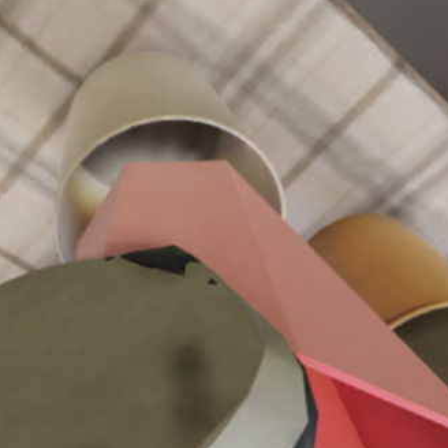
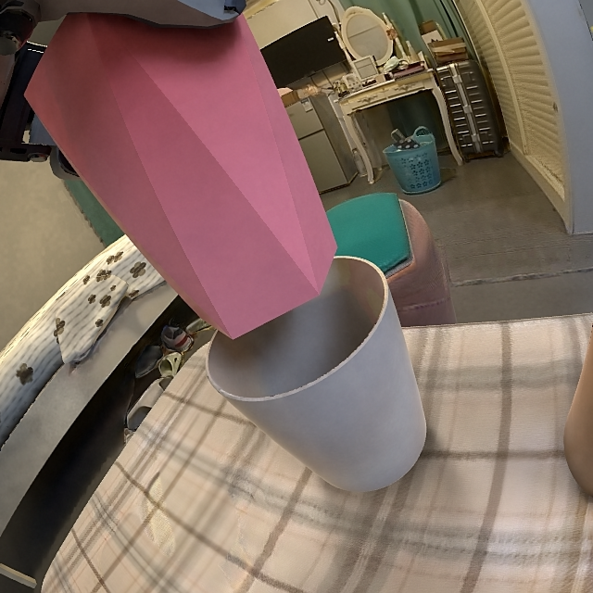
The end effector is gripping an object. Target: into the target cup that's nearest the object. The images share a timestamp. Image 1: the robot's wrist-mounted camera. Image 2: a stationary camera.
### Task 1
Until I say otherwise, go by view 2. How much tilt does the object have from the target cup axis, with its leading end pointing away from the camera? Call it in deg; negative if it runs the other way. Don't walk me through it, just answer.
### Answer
-2

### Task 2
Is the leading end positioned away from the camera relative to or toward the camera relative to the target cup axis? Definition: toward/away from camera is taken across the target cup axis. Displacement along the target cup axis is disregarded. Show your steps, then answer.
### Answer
View 2: leading end at [267, 283], target cup at [289, 315]
View 1: leading end at [173, 238], target cup at [170, 226]
Let g be the gap along the axis, d the offset away from view 2's camera, and s the offset to the right in view 2
s ≈ -0.4 mm
In view 2 it looks 13.5 mm out along the axis: 0.85 g + 0.53 d = 13.5
In view 1 it looks 3.5 mm out along the axis: 0.5 g - 0.86 d + 0.1 s = 3.5
Solving: g = 13.5 mm, d = 3.8 mm
Answer: Away

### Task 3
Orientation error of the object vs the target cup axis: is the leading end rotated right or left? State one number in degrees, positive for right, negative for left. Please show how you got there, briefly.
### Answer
Leading end at [267, 283]
50 mm back along its center line: [192, 155]
If it were straight, that would be at [189, 156]
The difference has a component of 3.3 px right
At about 3.3 px/mm, that's 3.3 / 3.3 = 1.0 mm
Its rear end leans asin(1.0 / 50) = 1° that way, so its leading end points left
Answer: -1
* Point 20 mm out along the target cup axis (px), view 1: [179, 261]
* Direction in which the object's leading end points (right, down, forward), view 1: [-0.12, -0.43, 0.90]
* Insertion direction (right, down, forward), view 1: [-0.10, -0.45, 0.89]
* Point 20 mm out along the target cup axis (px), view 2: [261, 271]
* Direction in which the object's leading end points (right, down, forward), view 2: [0.43, 0.77, 0.47]
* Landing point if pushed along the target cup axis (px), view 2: [285, 311]
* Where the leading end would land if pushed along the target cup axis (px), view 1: [167, 216]

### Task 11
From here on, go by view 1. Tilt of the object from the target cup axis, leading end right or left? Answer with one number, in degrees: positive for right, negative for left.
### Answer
-1

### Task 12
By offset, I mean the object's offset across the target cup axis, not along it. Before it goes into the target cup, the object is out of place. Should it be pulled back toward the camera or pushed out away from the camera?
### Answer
Pushed out

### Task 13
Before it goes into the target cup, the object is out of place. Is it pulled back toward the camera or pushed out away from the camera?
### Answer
Pulled back
